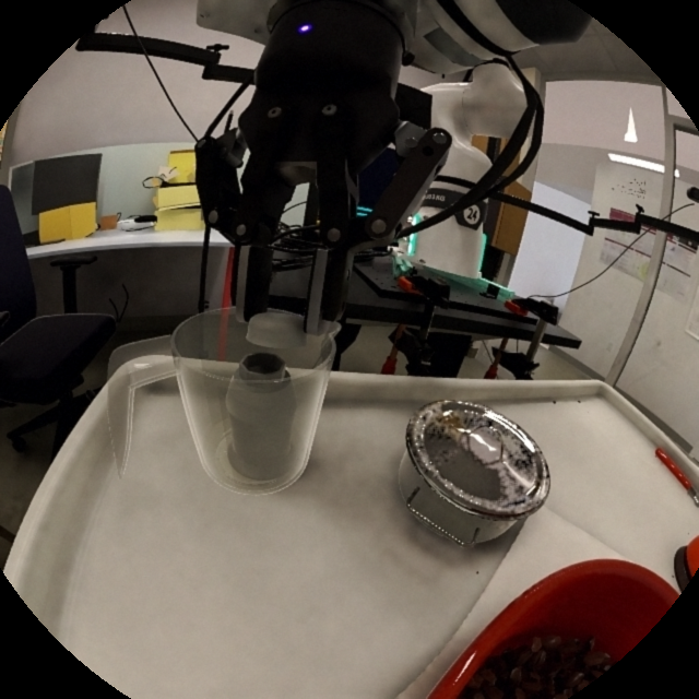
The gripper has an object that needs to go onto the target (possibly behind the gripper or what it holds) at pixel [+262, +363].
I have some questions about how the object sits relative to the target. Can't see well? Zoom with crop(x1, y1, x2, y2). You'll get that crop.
crop(220, 280, 330, 390)
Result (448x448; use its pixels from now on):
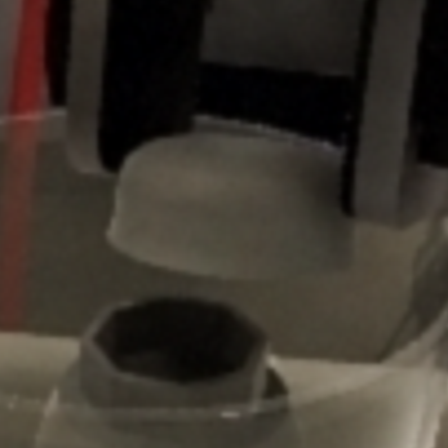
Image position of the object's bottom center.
(234, 242)
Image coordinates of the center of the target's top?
(175, 338)
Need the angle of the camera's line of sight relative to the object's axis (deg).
75°
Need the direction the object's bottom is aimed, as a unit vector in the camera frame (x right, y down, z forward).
[-0.15, 0.95, 0.26]
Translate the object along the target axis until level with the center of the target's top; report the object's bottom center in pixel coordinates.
(226, 350)
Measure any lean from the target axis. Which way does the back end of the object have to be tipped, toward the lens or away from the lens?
Toward the lens
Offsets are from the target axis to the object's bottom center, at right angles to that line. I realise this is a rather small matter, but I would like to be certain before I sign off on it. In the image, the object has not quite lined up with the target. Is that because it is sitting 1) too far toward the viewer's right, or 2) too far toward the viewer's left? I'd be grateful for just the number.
1
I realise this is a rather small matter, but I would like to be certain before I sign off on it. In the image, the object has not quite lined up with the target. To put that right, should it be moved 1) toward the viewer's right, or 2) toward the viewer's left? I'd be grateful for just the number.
2
